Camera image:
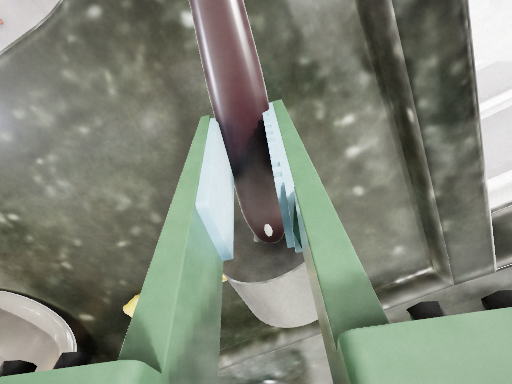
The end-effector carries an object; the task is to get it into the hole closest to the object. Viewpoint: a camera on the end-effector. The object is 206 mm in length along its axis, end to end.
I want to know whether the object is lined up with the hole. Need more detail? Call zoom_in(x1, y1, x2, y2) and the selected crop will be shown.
zoom_in(180, 140, 380, 340)
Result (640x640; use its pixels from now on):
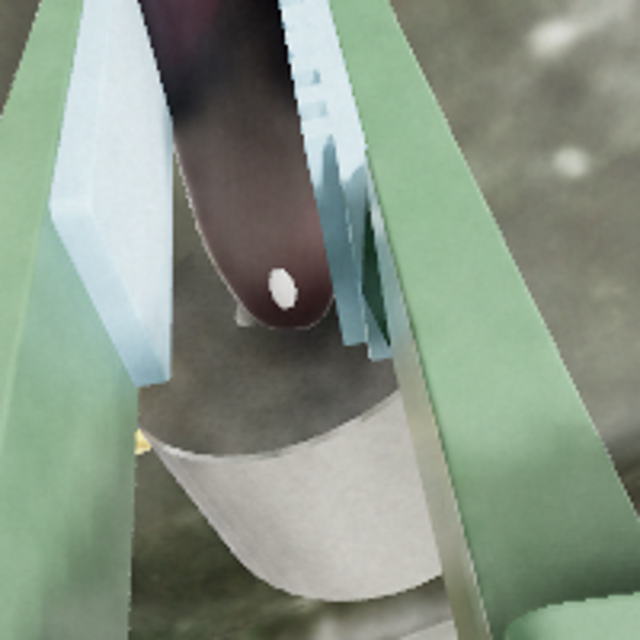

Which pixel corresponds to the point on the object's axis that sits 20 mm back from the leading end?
(268, 209)

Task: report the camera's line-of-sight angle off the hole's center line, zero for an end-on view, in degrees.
55

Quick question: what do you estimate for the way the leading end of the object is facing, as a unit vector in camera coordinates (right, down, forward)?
[0.21, 0.84, 0.50]

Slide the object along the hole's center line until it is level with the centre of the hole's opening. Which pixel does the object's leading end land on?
(299, 329)

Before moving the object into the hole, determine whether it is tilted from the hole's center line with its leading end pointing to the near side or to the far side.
Far side

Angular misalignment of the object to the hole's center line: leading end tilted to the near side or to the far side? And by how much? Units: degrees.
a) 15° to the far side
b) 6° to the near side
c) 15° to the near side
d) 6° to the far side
d

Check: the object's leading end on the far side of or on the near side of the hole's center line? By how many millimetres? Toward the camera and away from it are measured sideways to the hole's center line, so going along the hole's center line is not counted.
9 mm to the near side

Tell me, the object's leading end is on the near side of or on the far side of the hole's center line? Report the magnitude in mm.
9 mm to the near side

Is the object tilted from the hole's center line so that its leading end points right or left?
Left

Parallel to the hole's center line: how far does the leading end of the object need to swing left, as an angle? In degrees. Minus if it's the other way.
-13
